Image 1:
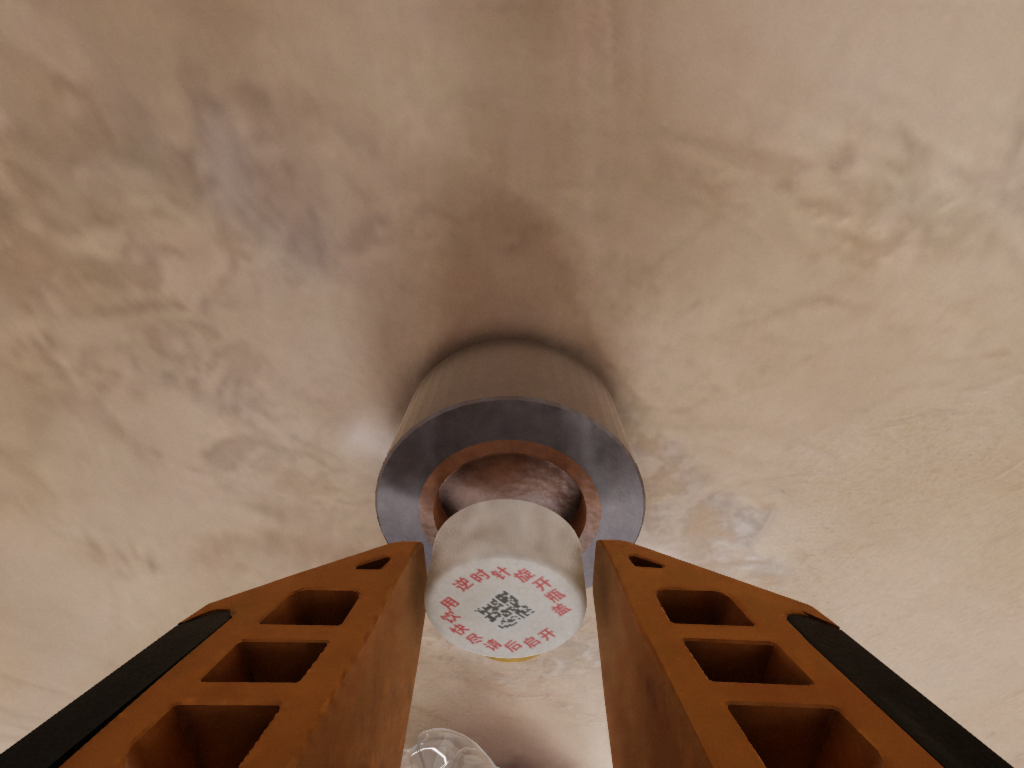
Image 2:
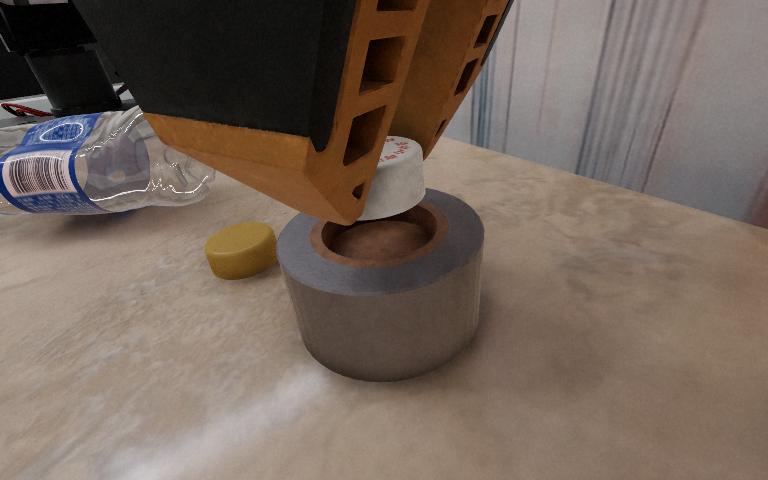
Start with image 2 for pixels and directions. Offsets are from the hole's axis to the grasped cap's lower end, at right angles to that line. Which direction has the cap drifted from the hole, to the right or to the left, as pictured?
It has drifted to the left.

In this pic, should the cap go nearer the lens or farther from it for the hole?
Nearer
